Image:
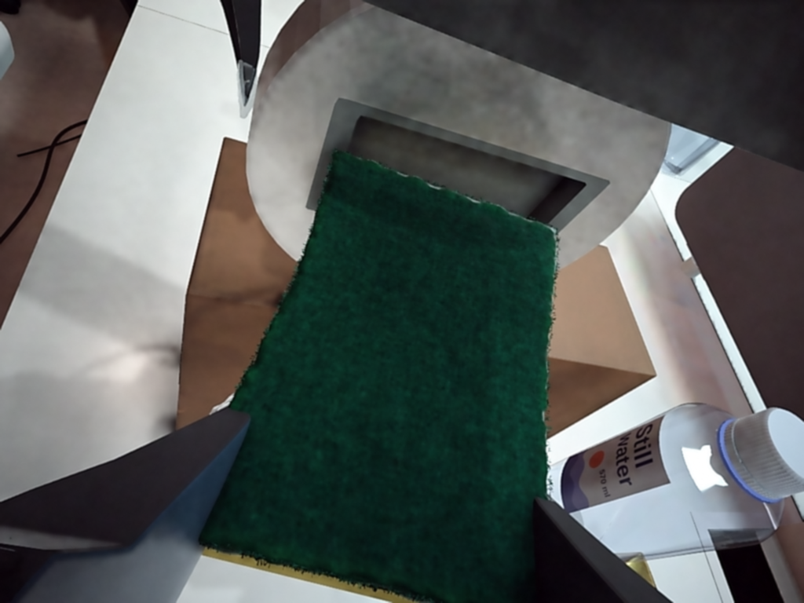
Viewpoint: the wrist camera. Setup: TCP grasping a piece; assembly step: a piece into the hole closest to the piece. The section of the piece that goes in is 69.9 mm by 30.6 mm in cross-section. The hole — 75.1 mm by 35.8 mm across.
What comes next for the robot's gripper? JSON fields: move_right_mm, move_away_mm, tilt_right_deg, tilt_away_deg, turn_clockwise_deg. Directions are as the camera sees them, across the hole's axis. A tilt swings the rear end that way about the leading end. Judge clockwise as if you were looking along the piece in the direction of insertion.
{"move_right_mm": 7.8, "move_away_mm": -0.8, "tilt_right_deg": 14, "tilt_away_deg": 5, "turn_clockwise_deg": 6}

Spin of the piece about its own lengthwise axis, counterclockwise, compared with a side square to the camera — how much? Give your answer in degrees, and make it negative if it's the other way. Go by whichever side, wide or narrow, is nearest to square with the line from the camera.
-10
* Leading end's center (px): (433, 218)
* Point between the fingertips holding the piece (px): (383, 456)
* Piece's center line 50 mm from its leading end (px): (402, 359)
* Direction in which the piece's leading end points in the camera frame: [0.19, -0.80, 0.56]
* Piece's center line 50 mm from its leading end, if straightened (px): (452, 365)
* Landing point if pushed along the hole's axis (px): (431, 200)
